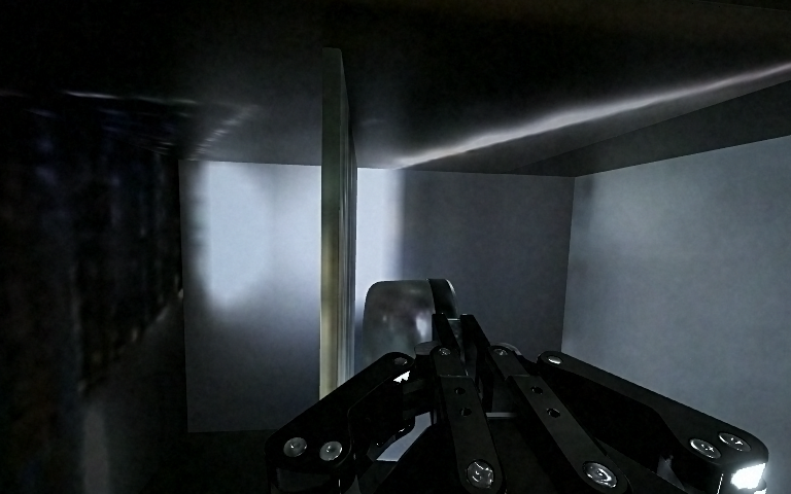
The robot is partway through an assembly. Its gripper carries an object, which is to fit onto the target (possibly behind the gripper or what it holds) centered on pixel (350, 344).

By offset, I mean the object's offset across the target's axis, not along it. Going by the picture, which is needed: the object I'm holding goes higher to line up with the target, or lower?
higher
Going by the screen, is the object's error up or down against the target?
The error is down on the screen.
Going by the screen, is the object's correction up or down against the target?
The correction is up on the screen.
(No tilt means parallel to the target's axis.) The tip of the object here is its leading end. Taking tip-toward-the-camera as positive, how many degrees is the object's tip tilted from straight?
-5 degrees
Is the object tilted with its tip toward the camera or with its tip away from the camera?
It's tilted 5° with its tip away from the camera.
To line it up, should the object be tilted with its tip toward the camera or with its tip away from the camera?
Tilt it 5° with its tip toward the camera.
